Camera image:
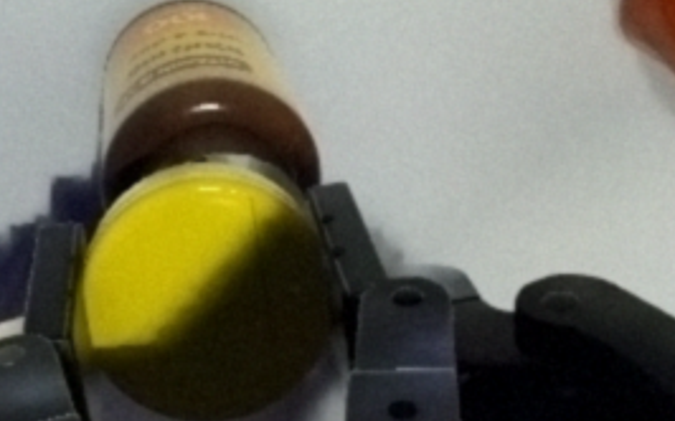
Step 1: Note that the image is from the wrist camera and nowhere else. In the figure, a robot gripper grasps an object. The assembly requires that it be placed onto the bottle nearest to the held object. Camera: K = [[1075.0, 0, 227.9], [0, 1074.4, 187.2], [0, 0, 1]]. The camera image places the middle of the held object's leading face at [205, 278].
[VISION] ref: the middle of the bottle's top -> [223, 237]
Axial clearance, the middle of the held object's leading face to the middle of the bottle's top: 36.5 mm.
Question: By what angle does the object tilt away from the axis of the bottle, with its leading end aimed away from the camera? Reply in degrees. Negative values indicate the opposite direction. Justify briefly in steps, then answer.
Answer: Leading end at [205, 278]
10 mm back along its center line: [207, 296]
If it were straight, that would be at [210, 308]
The difference has a component of 11.0 px closer to the camera
At about 5.47 px/mm, that's 11.0 / 5.47 = 2.0 mm
Its back end leans asin(2.0 / 10) = 12° that way, so its leading end points farther from the camera
So: 12
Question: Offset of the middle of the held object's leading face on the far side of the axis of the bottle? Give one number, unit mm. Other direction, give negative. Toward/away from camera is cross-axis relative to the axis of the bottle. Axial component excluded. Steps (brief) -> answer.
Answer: Leading end at [205, 278], bottle at [223, 237]
Gap along the axis ≈ 36.5 mm
Pushed straight on, it lands at [191, 191]
Its miss has a component of 51.9 px closer to the camera
Scale that way ≈ 4.49 px/mm
Offset = 51.9 / 4.49 = 11.6 mm
So: -11.6
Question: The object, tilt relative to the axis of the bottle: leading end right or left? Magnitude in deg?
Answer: 0°
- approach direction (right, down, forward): [-0.10, -0.40, 0.91]
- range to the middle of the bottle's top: 21.9 cm
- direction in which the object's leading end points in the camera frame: [-0.05, -0.21, 0.98]
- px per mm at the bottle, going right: 4.9
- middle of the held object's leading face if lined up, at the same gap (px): [242, 331]
